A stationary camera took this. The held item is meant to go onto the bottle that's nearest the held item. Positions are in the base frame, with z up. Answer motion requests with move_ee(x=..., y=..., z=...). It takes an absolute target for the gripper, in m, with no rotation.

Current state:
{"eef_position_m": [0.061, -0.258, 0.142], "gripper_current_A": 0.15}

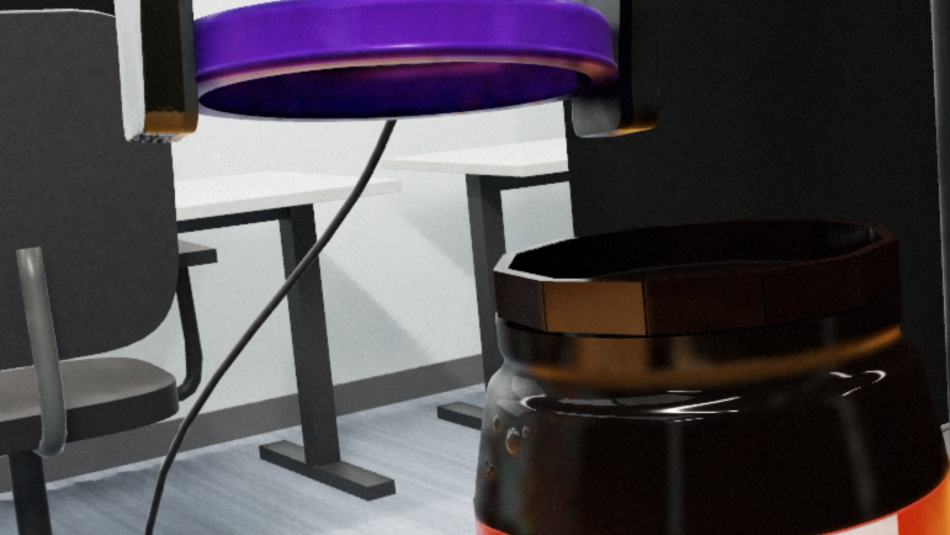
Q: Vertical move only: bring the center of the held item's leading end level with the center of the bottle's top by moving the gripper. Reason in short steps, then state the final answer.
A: Now at [0.061, -0.258, 0.142]
Move by [0.000, 0.000, -0.025]
x: 0.061 + 0.000 = 0.061
y: -0.258 + 0.000 = -0.258
z: 0.142 - 0.025 = 0.117
Answer: move_ee(x=0.061, y=-0.258, z=0.117)

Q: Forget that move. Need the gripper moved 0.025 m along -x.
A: move_ee(x=0.036, y=-0.258, z=0.142)
